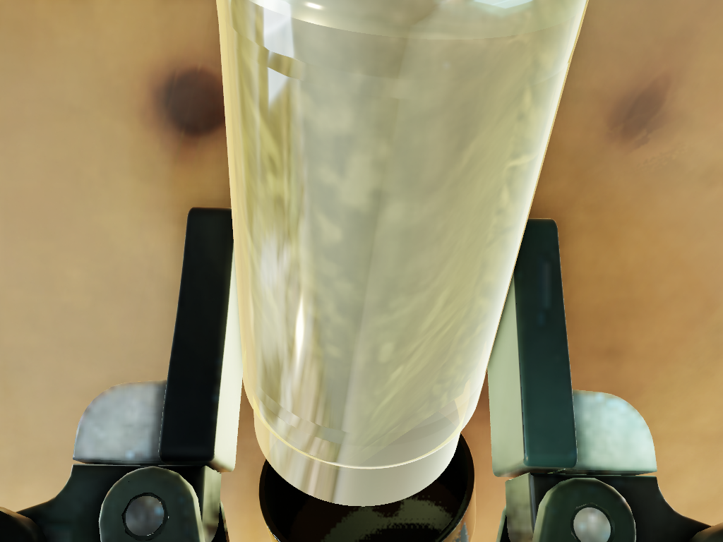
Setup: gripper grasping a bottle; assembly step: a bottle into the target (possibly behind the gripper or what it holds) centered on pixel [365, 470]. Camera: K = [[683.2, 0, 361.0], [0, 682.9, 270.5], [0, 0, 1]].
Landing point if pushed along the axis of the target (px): [366, 460]
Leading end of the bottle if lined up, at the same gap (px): [356, 423]
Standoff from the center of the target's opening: 14.0 mm
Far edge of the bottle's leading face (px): [345, 339]
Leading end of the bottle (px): [357, 413]

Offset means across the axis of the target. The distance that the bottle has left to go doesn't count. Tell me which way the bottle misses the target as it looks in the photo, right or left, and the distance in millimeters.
Right, 0.6 millimeters

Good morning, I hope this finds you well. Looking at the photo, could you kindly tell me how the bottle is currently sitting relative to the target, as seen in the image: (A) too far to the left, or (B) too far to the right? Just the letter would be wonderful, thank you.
B
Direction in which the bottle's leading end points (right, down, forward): [-0.07, 0.76, 0.64]
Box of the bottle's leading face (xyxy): [254, 340, 459, 505]

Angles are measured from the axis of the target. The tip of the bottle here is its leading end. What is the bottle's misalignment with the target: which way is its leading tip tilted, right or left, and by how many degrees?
Left, 10 degrees

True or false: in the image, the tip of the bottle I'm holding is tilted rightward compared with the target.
False
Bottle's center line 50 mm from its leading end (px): [378, 200]
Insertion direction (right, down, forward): [0.12, 0.81, 0.57]

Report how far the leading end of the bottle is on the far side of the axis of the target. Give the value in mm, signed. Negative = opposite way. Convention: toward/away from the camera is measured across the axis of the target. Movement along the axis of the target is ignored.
+2.5

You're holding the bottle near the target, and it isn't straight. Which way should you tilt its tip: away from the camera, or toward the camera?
toward

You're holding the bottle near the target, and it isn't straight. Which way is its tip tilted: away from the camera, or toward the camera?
away
